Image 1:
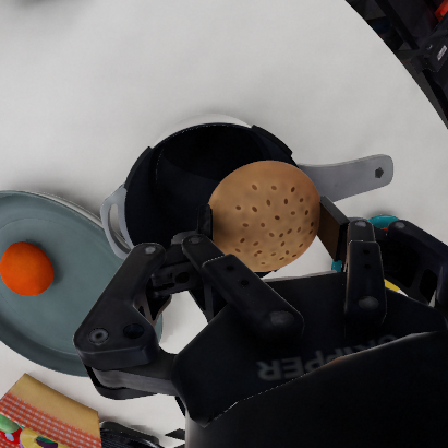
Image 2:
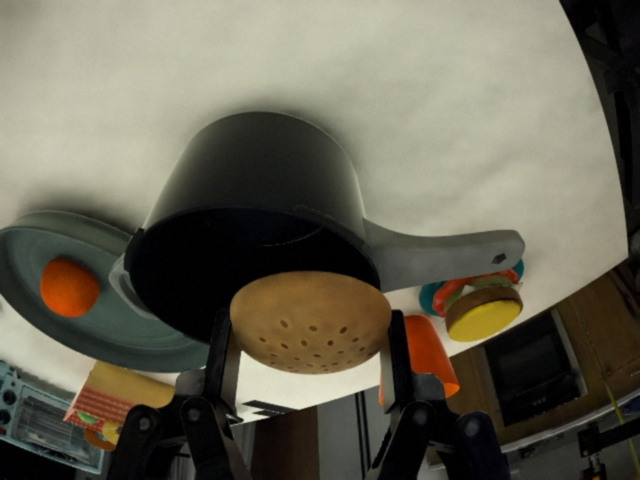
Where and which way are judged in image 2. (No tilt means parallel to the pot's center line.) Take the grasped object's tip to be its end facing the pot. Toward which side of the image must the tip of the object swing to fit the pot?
Left
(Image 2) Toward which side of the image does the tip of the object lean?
Right
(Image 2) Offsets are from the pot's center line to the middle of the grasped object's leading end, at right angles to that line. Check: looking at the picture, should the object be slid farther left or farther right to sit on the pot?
Farther left
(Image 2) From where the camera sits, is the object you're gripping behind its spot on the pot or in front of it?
In front
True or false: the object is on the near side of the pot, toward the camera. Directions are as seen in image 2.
True
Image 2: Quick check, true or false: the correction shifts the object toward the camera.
False
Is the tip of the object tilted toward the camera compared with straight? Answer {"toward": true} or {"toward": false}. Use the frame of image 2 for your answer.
{"toward": true}
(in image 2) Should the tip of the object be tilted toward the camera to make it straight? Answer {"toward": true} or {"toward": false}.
{"toward": false}
